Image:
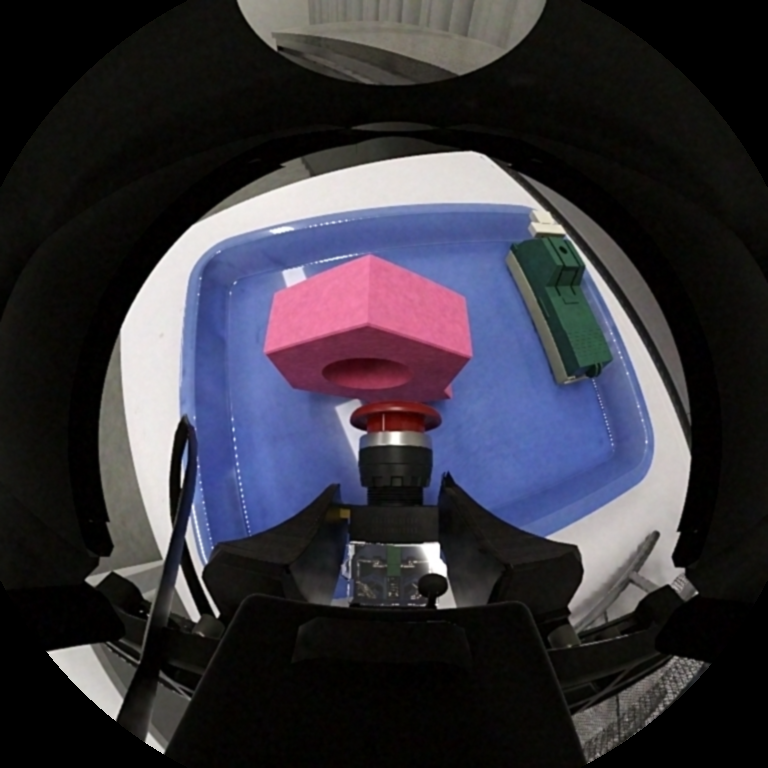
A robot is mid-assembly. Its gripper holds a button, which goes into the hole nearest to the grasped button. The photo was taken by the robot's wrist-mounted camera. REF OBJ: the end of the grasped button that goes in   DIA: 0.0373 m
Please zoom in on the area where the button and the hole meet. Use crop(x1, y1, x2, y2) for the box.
crop(250, 290, 600, 640)
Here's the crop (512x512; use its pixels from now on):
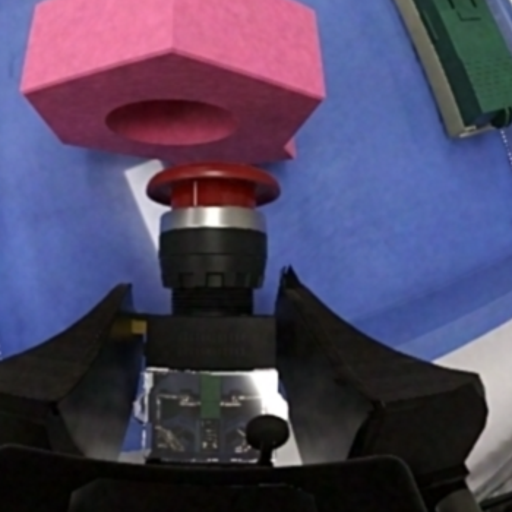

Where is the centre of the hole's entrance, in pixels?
(172, 125)

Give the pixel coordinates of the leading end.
(213, 175)

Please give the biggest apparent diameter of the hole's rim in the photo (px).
135 px

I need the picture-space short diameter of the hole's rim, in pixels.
45 px

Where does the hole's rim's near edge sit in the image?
(169, 99)

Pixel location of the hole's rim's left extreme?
(105, 124)

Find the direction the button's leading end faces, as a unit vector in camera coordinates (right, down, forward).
[0.02, -0.92, 0.39]

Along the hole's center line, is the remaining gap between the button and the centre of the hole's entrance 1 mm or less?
no

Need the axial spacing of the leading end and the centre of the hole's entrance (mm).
15.8 mm

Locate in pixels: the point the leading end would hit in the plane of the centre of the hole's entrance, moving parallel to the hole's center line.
(212, 122)

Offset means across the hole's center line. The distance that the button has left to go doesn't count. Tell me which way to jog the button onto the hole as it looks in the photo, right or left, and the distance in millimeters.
Left, 11.9 millimeters

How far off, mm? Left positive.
-11.9 mm

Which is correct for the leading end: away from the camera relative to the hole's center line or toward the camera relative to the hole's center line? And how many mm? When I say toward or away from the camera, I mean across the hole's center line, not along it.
toward, 2.9 mm

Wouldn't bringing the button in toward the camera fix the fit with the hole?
No

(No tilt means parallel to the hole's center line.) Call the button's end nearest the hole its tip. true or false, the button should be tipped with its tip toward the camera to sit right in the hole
true

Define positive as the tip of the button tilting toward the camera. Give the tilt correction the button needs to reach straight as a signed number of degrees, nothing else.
5
